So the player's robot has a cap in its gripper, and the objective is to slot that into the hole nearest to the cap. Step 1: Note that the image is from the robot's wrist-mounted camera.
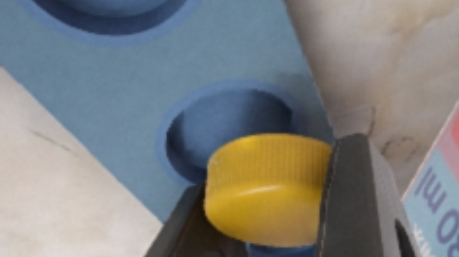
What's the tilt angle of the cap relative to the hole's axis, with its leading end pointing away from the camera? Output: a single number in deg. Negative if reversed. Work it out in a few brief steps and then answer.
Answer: If it were straight, the cap would be seen about 48° from end-on
It's seen about 61° from end-on
Its tail end leans 61 - 48 = 13° away from the camera, so its leading end points toward the camera
Answer: -13
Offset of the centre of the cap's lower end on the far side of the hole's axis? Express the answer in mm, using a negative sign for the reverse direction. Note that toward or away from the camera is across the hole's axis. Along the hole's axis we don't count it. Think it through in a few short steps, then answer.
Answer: Leading end at (279, 173), hole at (233, 143)
Gap along the axis ≈ 15.8 mm
Pushed straight in, it lands at (264, 124)
Its miss has a component of 10.3 px toward the camera
Scale that way ≈ 3.19 px/mm
Offset = 10.3 / 3.19 = 3.2 mm
Answer: -3.2
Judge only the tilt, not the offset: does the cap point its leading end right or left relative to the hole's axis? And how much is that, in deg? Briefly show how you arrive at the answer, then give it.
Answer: Leading end at (279, 173)
10 mm back along its center line: (277, 217)
If it were straight, that would be at (290, 210)
The difference has a component of 14.7 px left
At about 5.11 px/mm, that's 14.7 / 5.11 = 2.9 mm
Its tail end leans asin(2.9 / 10) = 17° that way, so its leading end points right
Answer: right, 17°
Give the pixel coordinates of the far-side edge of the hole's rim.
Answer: (246, 185)
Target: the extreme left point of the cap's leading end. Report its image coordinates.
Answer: (209, 174)
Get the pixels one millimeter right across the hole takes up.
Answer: 4.2
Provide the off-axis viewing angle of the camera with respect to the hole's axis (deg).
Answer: 43°
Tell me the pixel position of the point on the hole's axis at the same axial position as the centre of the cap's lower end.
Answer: (244, 193)
